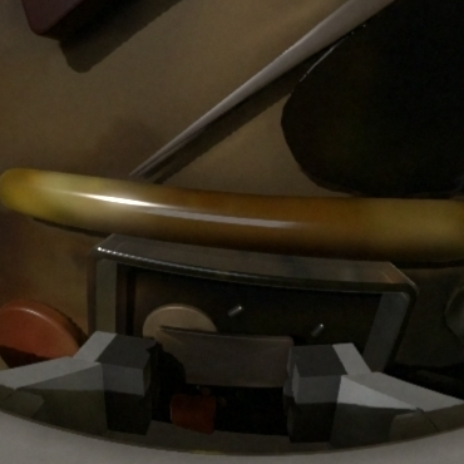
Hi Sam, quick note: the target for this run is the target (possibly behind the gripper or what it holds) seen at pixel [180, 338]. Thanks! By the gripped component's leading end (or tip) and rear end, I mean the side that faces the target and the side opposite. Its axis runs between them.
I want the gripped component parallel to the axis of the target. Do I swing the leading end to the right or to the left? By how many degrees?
right, 1°
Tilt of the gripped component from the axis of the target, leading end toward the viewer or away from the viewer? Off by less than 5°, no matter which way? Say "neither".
neither
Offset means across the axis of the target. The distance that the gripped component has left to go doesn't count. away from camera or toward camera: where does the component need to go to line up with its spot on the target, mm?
away from camera, 4.4 mm
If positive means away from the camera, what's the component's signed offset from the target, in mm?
-4.4 mm
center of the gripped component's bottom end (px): (223, 356)
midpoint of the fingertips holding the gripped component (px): (222, 367)
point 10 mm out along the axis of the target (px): (173, 362)
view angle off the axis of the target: 38°
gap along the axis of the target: 9.6 mm
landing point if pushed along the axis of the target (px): (225, 333)
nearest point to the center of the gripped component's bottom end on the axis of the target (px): (174, 361)
